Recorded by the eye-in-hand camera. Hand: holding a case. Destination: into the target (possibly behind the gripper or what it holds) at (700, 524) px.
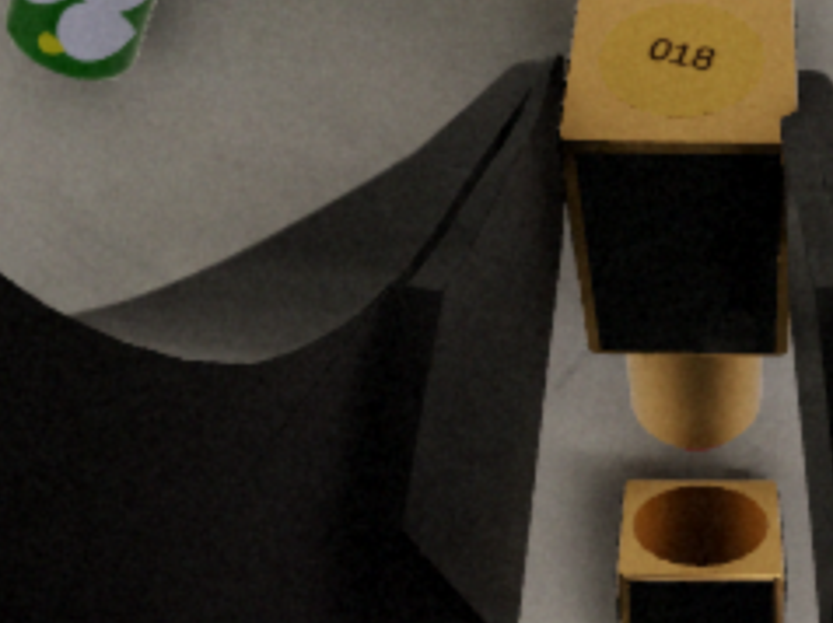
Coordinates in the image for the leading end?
[696, 414]
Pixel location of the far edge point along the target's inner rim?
[699, 485]
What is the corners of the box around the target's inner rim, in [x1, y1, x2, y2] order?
[633, 485, 768, 566]
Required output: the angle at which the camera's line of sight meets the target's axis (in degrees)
51
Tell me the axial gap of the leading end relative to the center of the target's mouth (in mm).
20
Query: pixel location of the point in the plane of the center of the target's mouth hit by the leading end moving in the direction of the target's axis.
[698, 527]
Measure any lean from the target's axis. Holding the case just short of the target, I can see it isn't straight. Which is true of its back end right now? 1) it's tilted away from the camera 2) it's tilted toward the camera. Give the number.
2
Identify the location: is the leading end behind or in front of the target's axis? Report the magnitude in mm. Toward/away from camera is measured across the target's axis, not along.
1 mm in front
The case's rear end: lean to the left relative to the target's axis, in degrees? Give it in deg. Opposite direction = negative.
1
